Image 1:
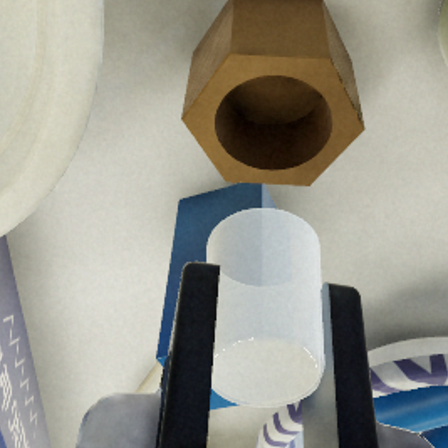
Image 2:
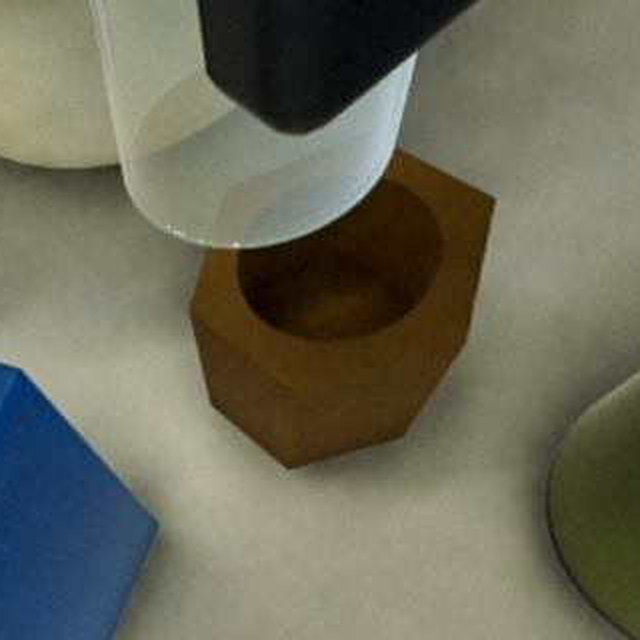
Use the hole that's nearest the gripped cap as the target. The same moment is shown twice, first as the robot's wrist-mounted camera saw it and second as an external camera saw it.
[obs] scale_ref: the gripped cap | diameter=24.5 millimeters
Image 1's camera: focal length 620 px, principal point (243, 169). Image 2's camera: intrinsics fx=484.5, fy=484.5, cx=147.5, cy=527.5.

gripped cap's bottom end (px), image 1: (263, 250)
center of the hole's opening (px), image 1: (273, 125)
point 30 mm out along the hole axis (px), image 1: (274, 216)
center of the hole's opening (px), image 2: (334, 254)
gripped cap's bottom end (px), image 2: (252, 140)
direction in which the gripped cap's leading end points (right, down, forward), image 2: [0.18, 0.27, 0.95]
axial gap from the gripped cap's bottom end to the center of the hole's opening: 26 mm
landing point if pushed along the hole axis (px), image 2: (256, 320)
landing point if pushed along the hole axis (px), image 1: (263, 171)
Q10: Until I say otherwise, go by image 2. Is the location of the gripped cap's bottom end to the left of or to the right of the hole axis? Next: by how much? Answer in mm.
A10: left, 10 mm
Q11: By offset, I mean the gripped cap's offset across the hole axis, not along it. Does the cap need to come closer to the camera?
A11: No.
